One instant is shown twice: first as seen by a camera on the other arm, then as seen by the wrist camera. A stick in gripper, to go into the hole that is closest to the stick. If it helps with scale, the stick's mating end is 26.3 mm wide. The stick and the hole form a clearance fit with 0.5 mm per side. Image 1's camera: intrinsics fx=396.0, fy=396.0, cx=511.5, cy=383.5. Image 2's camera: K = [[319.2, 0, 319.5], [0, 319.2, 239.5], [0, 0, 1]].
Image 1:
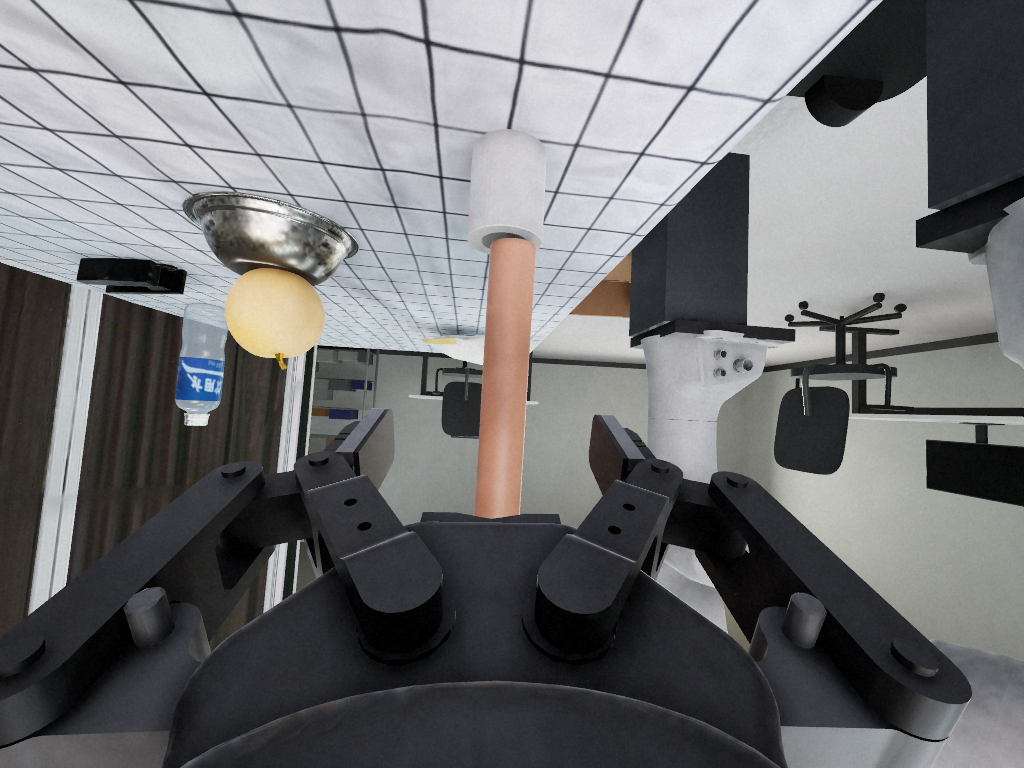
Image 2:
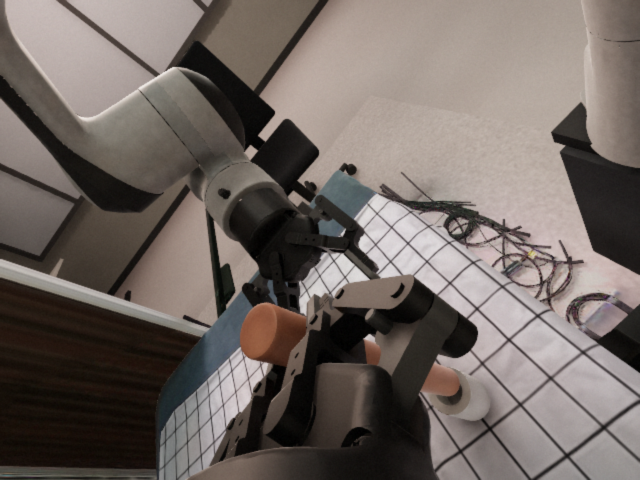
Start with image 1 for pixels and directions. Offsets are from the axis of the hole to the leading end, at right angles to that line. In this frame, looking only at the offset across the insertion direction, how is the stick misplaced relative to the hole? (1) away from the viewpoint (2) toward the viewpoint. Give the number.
2
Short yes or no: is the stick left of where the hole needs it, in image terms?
No
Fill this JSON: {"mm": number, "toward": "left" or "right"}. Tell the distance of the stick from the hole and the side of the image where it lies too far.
{"mm": 5.0, "toward": "right"}
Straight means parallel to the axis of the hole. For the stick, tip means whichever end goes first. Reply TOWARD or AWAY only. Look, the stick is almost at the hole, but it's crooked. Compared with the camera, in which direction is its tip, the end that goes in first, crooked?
TOWARD
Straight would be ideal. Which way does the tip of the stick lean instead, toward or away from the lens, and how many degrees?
Toward the lens, 5°
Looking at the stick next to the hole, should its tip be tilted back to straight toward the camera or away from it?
Its tip should be tilted back away from the camera.
